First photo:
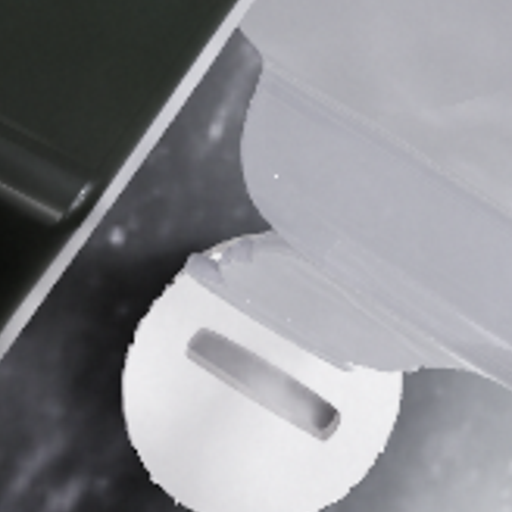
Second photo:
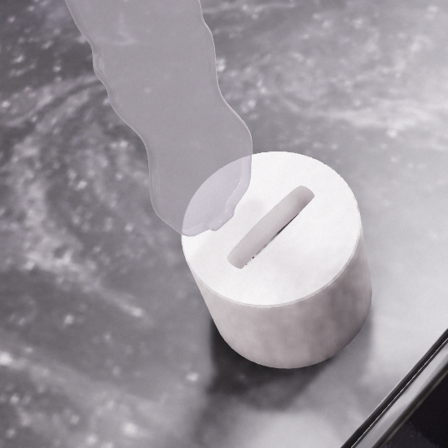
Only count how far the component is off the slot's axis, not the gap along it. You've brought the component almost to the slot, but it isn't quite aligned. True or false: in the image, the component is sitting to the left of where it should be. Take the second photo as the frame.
True

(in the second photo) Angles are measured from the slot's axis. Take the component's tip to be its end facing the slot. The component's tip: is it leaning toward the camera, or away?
toward

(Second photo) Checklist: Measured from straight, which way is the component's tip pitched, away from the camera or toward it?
The tip is pitched 11° toward the camera.

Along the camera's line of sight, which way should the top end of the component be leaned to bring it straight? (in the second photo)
Toward the camera

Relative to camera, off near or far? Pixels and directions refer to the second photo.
Far

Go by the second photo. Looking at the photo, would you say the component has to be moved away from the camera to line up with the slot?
No

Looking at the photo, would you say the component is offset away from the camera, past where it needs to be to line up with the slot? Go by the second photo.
Yes
